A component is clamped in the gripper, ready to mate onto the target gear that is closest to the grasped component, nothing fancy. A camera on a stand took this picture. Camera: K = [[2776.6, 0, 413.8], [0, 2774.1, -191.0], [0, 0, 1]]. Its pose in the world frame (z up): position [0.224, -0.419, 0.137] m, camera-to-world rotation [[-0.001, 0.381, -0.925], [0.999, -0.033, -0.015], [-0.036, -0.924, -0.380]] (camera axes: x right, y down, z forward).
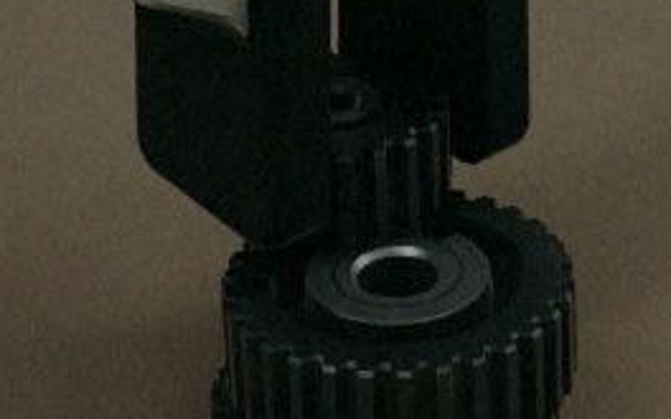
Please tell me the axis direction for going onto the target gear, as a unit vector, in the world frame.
[0.00, 0.00, -1.00]

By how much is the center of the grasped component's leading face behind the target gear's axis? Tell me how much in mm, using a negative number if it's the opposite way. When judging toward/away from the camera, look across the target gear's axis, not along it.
15.0

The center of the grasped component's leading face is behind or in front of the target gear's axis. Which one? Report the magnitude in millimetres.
15.0 mm behind

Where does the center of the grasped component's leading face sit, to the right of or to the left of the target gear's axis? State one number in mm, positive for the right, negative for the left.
-5.3

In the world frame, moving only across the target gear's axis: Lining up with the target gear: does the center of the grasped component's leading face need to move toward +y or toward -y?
+y

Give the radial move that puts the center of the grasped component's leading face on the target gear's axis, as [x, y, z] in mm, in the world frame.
[14.8, 5.9, 0.0]

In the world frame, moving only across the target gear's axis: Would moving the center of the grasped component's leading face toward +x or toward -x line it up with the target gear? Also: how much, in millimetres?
14.8 mm +x

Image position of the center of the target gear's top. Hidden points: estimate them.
[396, 271]

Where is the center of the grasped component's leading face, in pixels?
[336, 186]

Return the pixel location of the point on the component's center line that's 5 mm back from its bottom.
[334, 141]

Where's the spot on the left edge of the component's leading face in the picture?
[220, 192]

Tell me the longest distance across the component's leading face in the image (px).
230

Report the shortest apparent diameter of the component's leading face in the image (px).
117

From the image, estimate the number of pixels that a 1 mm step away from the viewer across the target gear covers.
5.8

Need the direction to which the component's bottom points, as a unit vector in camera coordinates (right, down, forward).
[0.03, 0.92, 0.39]

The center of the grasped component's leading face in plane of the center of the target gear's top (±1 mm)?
yes

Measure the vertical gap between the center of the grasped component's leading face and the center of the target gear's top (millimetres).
0.5

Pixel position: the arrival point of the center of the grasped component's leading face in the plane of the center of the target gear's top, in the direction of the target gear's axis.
[337, 191]
